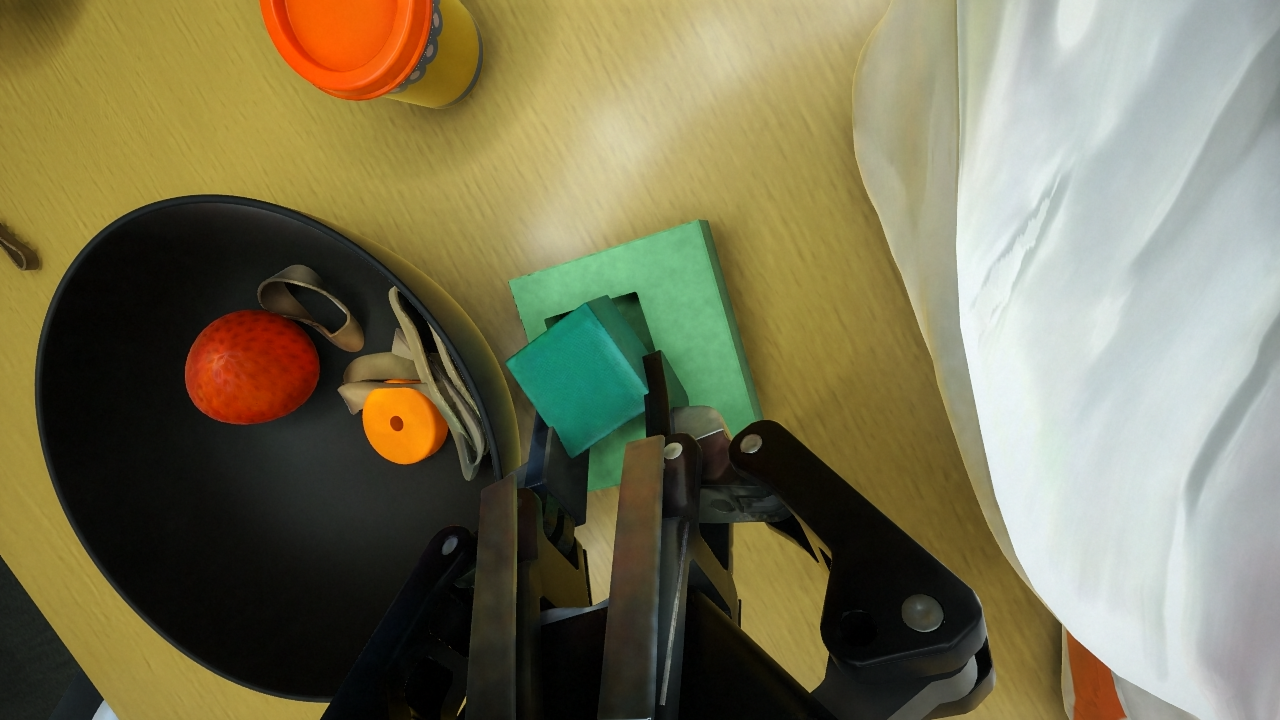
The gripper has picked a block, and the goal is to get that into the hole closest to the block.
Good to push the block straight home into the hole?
Not yet. Roll the block 18° clockwise, as seen from its rear end. Then guide it straight in.
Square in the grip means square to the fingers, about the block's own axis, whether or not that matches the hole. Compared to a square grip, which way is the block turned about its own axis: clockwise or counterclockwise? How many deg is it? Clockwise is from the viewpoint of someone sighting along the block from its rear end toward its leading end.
Counterclockwise, 12°
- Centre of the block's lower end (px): (601, 364)
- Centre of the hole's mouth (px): (605, 358)
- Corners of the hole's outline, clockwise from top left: (542, 319), (637, 290), (670, 399), (576, 422)
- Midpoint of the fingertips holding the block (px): (614, 393)
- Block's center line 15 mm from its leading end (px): (587, 376)
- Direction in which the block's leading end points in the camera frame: [0.21, -0.22, 0.95]
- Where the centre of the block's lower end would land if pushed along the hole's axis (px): (606, 360)
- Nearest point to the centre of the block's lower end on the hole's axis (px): (600, 363)
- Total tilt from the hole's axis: 0°
